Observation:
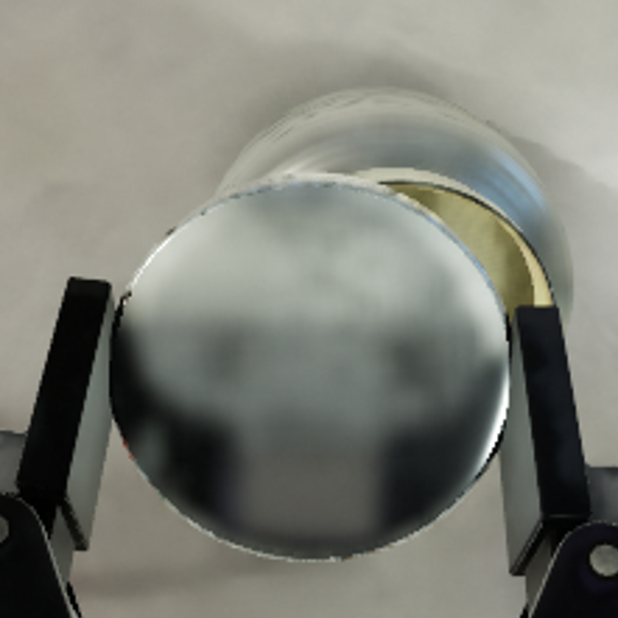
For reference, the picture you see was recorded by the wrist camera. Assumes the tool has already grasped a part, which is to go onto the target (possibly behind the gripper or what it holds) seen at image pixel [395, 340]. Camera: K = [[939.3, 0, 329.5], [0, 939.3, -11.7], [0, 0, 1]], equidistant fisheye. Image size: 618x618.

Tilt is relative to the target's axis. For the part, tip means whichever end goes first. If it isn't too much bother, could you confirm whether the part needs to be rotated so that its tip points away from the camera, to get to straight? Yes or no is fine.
No
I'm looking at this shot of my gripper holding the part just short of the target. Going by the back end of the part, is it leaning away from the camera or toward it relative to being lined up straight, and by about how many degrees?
Toward the camera, 7°
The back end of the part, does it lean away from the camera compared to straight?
No
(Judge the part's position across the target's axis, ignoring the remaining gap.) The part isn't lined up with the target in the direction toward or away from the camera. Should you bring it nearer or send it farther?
Farther
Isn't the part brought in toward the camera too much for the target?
Yes
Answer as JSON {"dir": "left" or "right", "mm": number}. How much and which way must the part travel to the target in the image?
{"dir": "right", "mm": 14}
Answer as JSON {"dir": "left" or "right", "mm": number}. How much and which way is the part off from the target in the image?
{"dir": "left", "mm": 14}
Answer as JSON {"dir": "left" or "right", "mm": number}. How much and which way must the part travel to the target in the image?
{"dir": "right", "mm": 14}
